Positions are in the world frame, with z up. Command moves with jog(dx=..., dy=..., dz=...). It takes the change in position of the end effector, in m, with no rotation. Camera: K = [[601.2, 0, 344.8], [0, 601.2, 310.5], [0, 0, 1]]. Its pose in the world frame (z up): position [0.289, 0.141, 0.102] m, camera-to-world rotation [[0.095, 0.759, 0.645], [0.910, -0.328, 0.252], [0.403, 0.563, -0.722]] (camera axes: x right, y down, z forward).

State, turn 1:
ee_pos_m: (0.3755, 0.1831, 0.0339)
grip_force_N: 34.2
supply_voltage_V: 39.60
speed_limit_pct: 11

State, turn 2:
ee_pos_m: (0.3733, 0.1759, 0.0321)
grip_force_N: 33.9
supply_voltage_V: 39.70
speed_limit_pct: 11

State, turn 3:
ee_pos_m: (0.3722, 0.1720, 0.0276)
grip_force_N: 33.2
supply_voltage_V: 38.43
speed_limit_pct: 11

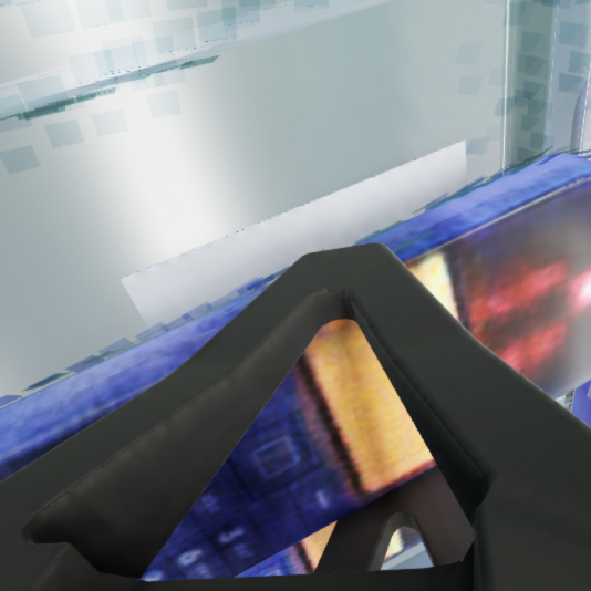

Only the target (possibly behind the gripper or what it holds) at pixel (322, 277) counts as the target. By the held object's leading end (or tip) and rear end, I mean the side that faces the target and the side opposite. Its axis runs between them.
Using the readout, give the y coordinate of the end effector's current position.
0.1720 m
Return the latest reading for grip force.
33.2 N
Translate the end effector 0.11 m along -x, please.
jog(dx=-0.1100, dy=0.0000, dz=0.0000)
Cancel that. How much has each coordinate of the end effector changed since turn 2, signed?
(-0.0011, -0.0039, -0.0045)
